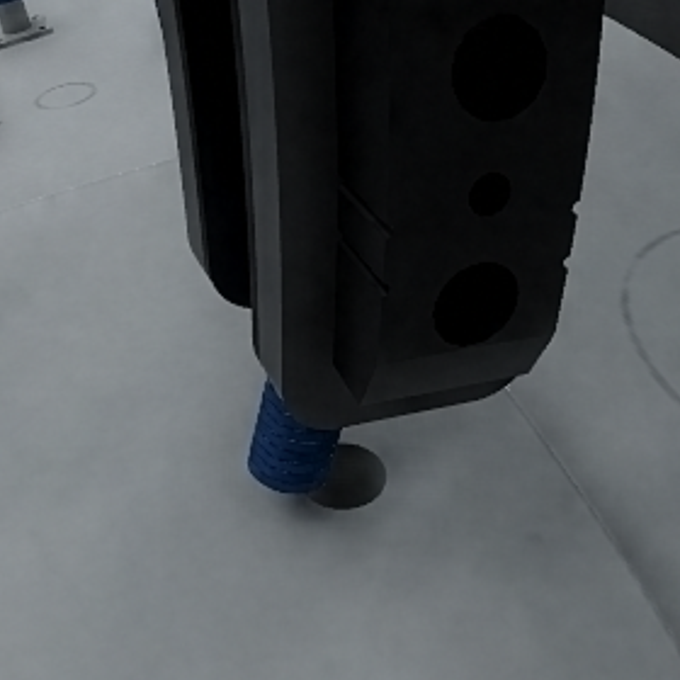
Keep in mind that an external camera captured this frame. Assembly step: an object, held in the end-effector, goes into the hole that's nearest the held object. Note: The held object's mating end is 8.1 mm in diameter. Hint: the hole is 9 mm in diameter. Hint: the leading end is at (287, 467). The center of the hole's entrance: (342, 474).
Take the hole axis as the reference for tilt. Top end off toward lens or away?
away
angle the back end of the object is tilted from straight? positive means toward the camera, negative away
-5°
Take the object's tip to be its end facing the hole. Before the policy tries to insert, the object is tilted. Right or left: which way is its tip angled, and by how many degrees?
Left, 16 degrees
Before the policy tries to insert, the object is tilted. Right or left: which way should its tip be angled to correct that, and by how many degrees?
Right, 16 degrees
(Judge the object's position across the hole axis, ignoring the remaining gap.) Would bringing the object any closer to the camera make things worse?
Yes
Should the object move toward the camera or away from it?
away
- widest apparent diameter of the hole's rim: 87 px
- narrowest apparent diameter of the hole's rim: 64 px
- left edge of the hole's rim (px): (298, 476)
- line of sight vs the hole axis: 43°
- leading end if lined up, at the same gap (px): (341, 450)
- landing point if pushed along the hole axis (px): (289, 490)
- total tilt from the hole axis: 17°
